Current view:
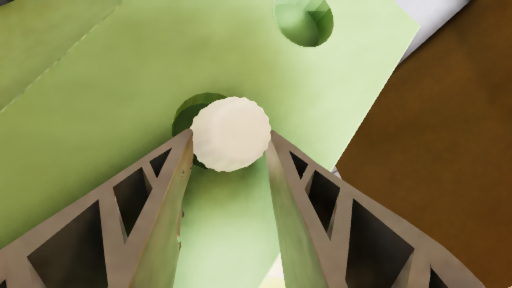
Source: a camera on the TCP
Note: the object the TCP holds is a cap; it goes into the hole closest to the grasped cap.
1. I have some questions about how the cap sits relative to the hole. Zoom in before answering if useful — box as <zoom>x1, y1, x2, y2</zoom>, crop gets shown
<zoom>120, 50, 300, 230</zoom>
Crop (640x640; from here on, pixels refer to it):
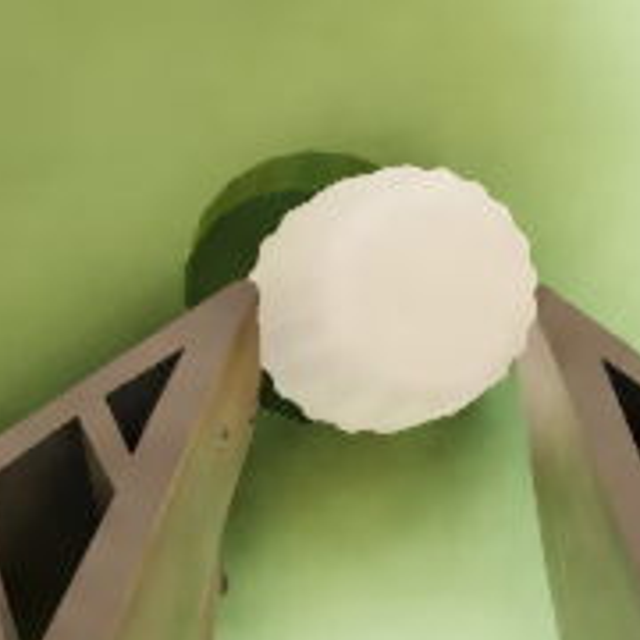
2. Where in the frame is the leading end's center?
(371, 308)
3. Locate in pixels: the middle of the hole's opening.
(328, 284)
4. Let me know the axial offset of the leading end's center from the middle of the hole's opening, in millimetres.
1 mm
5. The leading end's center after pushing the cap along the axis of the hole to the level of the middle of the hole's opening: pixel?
(367, 312)
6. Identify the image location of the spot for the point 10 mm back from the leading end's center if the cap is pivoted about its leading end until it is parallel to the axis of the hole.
(411, 271)
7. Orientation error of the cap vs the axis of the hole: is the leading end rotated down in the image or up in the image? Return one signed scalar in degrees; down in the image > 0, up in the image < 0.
-6
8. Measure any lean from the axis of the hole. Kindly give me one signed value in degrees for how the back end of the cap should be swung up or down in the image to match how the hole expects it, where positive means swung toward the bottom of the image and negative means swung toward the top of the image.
-6°
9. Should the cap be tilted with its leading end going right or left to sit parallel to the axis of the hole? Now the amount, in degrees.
0°
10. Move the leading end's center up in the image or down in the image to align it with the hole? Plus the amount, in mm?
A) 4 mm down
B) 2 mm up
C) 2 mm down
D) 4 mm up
B
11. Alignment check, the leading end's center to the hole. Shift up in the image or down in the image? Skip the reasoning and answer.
up
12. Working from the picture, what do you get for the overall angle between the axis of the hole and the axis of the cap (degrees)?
6°
